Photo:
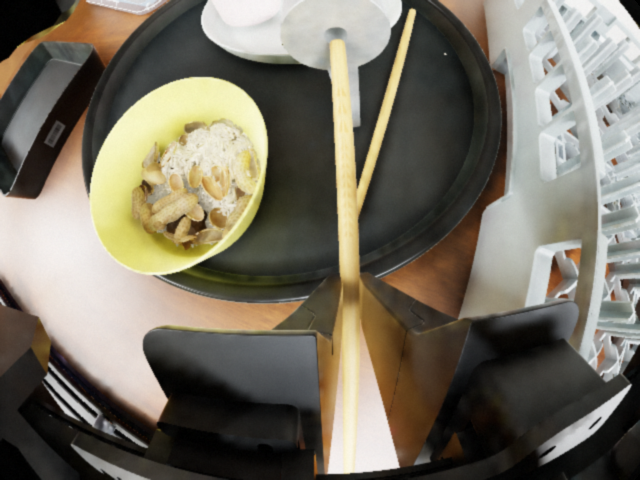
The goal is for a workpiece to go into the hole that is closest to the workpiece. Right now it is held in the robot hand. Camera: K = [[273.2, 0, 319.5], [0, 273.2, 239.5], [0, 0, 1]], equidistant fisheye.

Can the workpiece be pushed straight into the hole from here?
No. Swing the workpiece's rear end 10° closer to the camera, pivoting on its leading end. Move the workpiece 3.9 mm closer to the camera. Then slide it straight in.
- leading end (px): x=337, y=42
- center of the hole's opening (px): x=335, y=35
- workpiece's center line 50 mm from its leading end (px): x=344, y=142
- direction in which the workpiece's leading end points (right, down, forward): [-0.04, -1.00, -0.04]
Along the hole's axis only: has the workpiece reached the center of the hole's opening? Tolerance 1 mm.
yes
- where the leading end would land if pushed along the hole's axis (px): x=337, y=41
